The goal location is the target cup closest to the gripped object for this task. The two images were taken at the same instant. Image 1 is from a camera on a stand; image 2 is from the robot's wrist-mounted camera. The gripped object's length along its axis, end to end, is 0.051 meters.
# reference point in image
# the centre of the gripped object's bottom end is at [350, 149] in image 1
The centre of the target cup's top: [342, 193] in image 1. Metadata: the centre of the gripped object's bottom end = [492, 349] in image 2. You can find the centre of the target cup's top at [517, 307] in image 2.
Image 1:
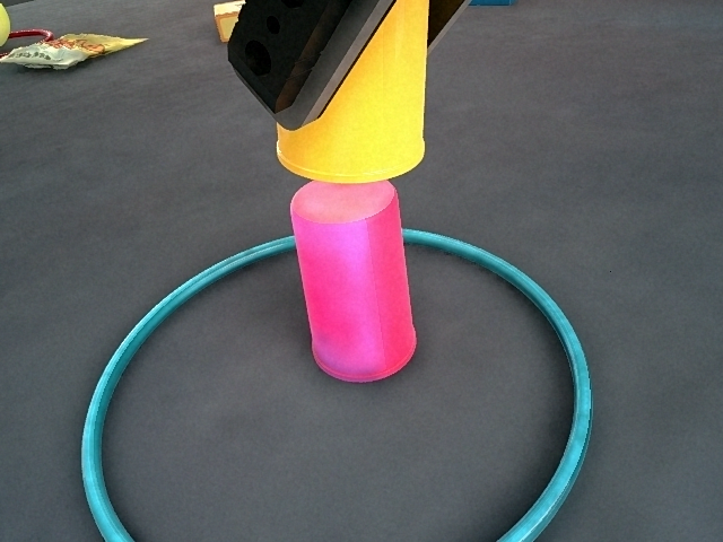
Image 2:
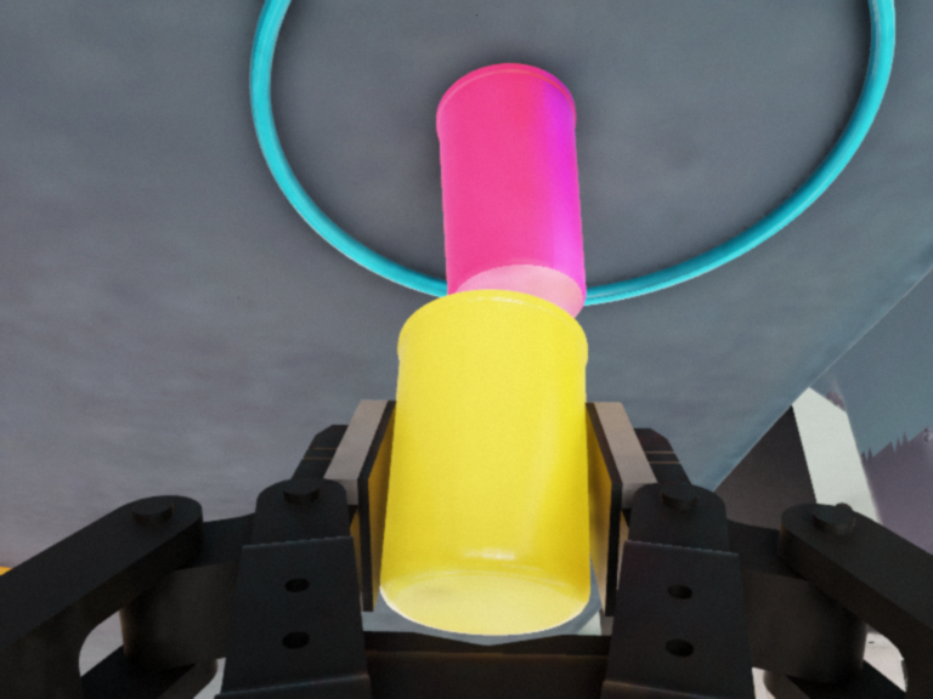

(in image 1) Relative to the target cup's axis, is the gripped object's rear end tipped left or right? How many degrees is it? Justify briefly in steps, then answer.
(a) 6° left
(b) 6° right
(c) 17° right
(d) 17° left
Leading end at [350, 149]
10 mm back along its center line: [350, 111]
If it were straight, that would be at [345, 111]
The difference has a component of 4.2 px right
At about 4.1 px/mm, that's 4.2 / 4.1 = 1.0 mm
Its rear end leans asin(1.0 / 10) = 6° that way, so its leading end points left
Answer: b

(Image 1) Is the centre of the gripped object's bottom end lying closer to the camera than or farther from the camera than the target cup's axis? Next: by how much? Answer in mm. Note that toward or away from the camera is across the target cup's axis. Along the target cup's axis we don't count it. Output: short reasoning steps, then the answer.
Image 1: leading end at [350, 149], target cup at [342, 193]
Image 2: leading end at [492, 349], target cup at [517, 307]
Let g be the gap along the axis, d the offset away from image 1's camera, and s the offset to the right in image 1
s ≈ 3.7 mm
In image 1 it looks 10.7 mm out along the axis: 0.88 g + 0.48 d - 0.01 s = 10.7
In image 2 it looks -5.5 mm across the axis (right is positive): -0.8 d - 0.6 s = -5.5
Solving: g = 10.0 mm, d = 4.1 mm
Answer: 4.1 mm farther
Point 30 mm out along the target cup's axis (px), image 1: [325, 77]
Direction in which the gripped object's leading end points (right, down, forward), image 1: [0.01, 0.80, 0.60]
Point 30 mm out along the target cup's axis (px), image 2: [525, 440]
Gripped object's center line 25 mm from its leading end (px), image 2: [488, 461]
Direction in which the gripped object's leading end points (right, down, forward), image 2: [0.05, -0.81, 0.59]
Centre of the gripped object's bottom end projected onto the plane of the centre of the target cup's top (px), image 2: [490, 307]
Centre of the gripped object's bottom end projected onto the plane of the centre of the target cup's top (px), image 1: [355, 184]

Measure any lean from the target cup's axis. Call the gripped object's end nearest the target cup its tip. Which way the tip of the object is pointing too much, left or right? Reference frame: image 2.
It points too much to the right.
